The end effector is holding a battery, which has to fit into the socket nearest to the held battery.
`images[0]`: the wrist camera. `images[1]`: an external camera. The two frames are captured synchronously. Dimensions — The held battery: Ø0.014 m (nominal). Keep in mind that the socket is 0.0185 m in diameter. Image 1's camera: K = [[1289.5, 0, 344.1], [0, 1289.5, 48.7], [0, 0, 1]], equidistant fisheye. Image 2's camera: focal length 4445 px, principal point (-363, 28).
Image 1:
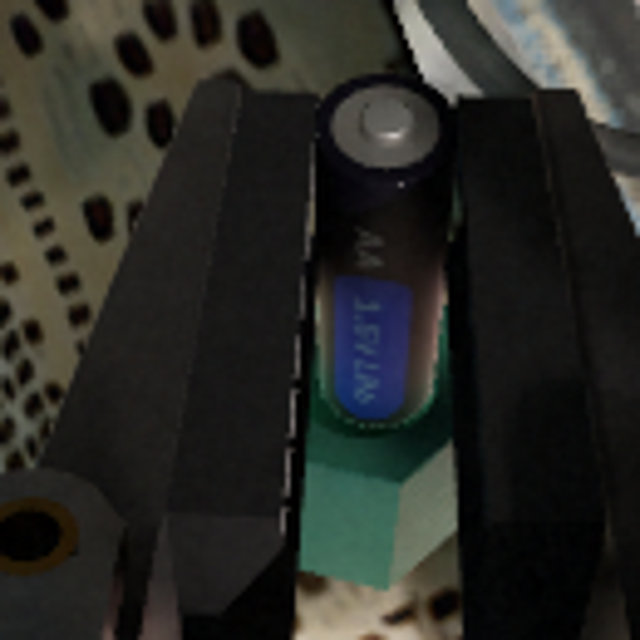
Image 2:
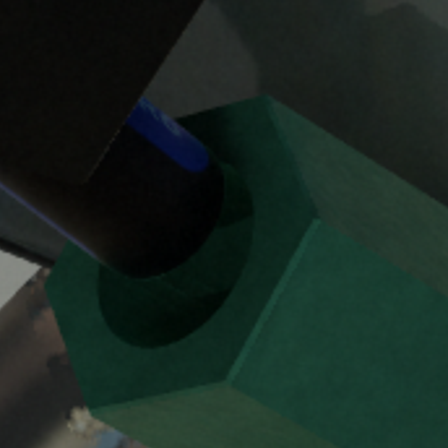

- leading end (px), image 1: (376, 380)
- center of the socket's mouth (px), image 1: (363, 376)
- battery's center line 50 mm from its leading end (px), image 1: (385, 117)
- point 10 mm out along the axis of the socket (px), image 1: (367, 329)
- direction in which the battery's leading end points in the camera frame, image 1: [0.00, 0.69, 0.72]
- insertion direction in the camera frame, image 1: [-0.03, 0.76, 0.65]
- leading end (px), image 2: (165, 213)
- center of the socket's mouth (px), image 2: (174, 252)
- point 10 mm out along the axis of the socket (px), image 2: (100, 208)
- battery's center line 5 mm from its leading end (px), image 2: (132, 188)
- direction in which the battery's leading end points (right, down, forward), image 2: [0.65, 0.48, 0.59]
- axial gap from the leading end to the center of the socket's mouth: 0.0025 m
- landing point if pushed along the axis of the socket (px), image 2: (183, 224)
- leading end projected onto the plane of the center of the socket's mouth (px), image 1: (375, 391)
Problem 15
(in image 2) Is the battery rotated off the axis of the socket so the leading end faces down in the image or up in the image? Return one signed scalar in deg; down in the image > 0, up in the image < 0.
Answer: 5
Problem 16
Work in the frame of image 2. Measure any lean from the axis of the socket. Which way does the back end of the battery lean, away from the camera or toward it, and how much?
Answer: Toward the camera, 3 degrees.
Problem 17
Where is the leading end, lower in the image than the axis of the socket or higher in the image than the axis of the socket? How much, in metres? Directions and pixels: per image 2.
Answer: higher, 0.0026 m
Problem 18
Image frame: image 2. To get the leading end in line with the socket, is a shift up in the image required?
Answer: no
